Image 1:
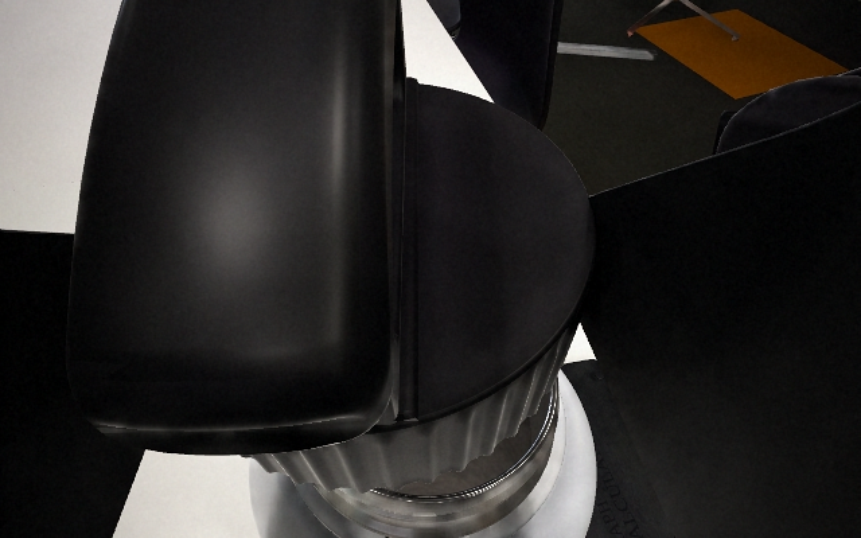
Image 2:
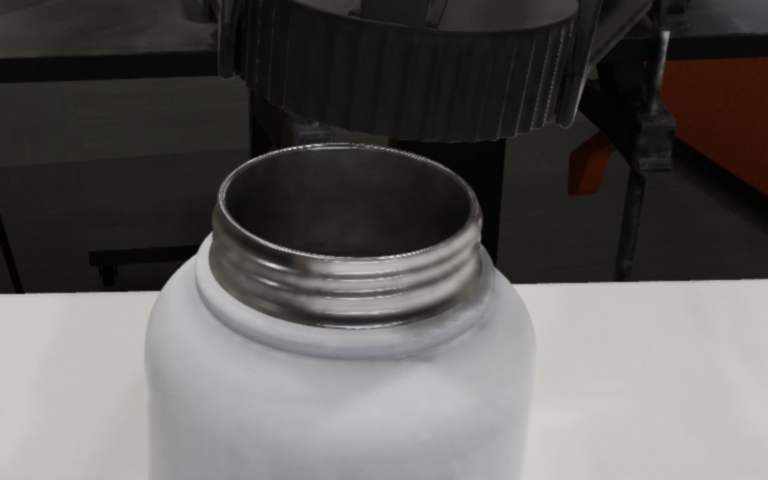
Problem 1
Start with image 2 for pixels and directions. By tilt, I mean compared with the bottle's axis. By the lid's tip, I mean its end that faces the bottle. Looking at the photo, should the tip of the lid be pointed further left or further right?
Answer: It should be pointed further right.
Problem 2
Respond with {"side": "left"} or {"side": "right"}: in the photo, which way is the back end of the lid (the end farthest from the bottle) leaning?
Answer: {"side": "right"}
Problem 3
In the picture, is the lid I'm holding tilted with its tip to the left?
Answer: Yes
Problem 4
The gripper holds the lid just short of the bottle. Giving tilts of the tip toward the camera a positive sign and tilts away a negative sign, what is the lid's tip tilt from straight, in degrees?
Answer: +3.4°
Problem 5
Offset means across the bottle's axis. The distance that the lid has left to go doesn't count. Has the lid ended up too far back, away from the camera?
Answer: Yes
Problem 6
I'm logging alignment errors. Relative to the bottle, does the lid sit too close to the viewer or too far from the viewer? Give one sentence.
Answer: It sits too far from the viewer.
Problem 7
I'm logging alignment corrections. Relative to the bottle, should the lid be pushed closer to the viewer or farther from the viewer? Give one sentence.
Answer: It should be pushed closer to the viewer.
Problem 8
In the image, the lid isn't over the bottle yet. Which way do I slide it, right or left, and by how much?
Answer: Left, 9.7 mm
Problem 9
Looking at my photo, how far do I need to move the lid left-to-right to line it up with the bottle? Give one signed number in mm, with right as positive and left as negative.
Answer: -9.7 mm
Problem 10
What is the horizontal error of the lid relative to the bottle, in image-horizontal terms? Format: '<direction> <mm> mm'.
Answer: right 9.7 mm
